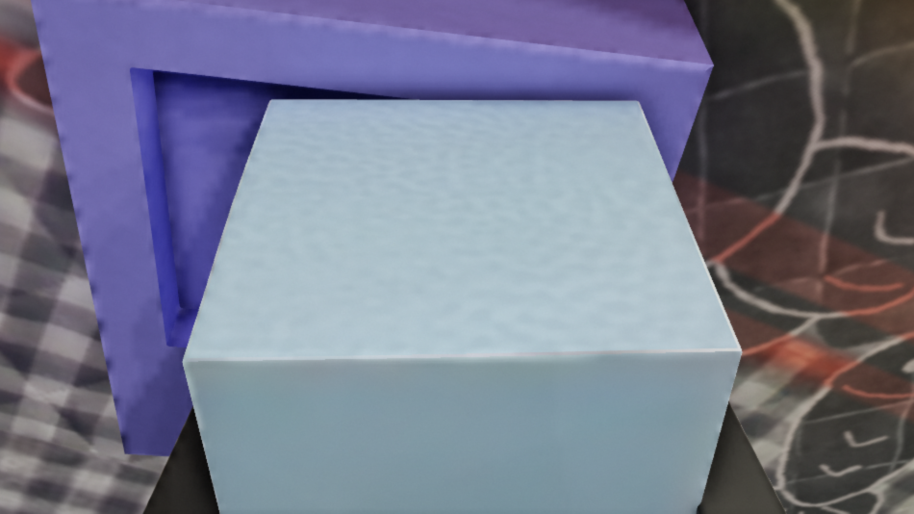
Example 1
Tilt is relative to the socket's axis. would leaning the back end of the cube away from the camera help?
yes

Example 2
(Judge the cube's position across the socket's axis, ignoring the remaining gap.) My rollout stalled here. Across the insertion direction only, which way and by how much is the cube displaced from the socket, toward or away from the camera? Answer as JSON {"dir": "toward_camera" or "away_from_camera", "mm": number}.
{"dir": "toward_camera", "mm": 3.9}

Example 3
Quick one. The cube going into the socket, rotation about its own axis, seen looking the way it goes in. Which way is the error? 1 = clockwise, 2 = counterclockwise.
2

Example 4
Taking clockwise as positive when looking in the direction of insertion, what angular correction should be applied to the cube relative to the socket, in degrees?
7°

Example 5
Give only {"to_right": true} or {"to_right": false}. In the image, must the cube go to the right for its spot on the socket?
{"to_right": false}
